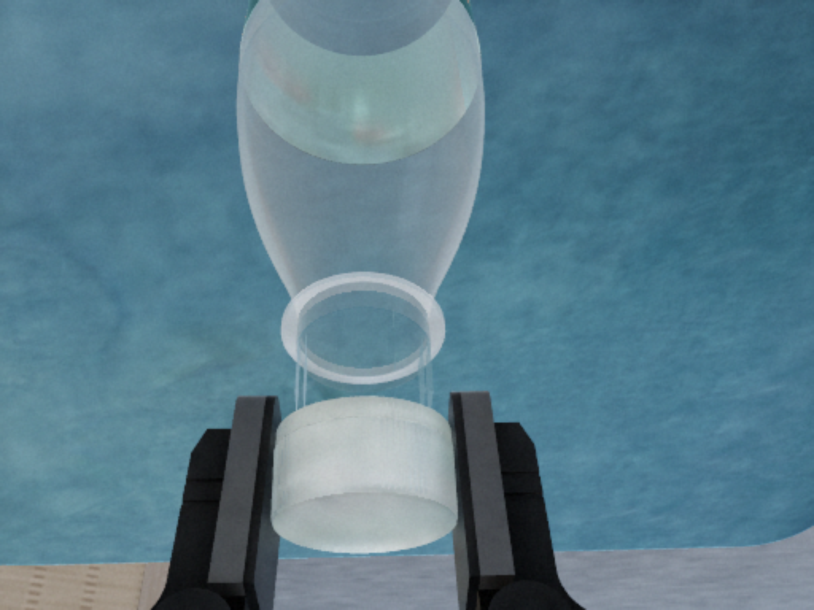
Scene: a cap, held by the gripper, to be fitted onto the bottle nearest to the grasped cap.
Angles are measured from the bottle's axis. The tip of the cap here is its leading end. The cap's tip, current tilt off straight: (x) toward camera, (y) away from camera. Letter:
x
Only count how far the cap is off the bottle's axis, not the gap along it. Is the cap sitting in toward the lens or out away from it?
out
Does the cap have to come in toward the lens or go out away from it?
in
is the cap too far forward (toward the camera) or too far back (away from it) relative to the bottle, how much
too far back, 1.8 mm
